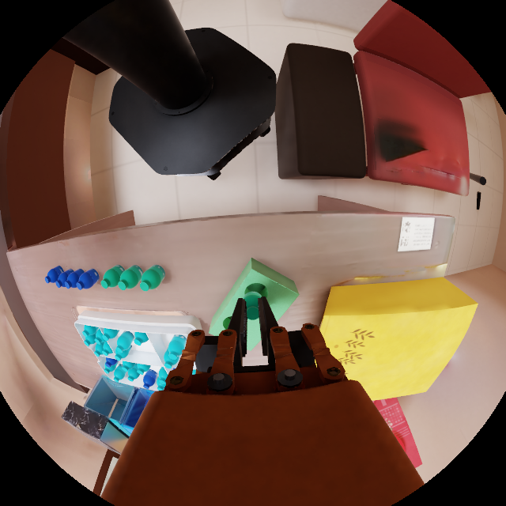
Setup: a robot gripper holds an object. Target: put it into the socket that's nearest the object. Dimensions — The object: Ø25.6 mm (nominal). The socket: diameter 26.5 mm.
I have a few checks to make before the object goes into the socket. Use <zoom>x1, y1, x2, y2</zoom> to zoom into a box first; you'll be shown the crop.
<zoom>220, 270, 320, 370</zoom>
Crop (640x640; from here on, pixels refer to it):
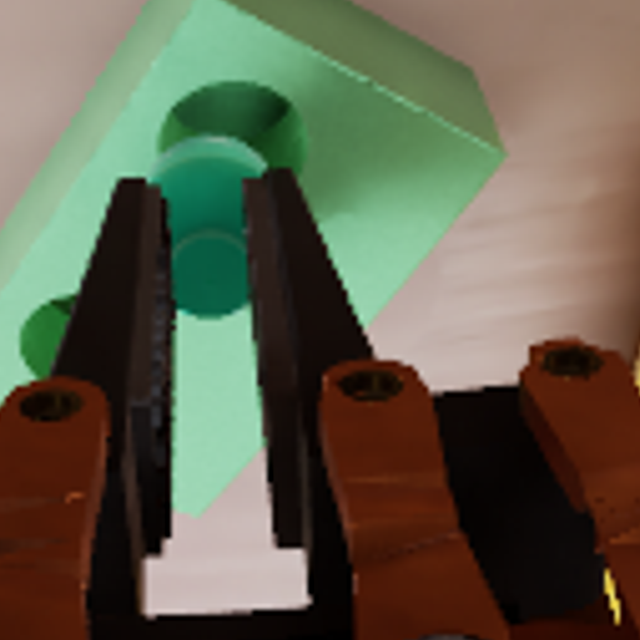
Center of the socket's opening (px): (232, 147)
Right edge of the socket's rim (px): (308, 144)
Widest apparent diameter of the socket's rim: 151 px
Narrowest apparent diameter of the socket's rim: 129 px
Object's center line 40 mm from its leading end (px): (210, 277)
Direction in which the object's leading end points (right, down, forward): [-0.01, -0.05, 1.00]
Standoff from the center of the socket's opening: 4.3 mm
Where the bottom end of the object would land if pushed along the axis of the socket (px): (209, 185)
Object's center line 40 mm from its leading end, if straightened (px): (211, 346)

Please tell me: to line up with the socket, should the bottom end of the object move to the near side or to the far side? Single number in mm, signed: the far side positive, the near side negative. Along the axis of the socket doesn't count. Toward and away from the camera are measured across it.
-7.8

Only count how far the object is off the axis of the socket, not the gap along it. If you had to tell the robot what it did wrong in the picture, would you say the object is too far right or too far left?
I'd say it's too far left.

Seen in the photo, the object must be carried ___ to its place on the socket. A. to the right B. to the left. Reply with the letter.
A

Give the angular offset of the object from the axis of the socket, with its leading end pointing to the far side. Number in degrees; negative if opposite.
17

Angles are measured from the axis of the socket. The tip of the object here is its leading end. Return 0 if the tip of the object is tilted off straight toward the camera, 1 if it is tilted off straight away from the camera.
1
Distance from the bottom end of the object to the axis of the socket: 9.0 mm
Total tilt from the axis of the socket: 17°
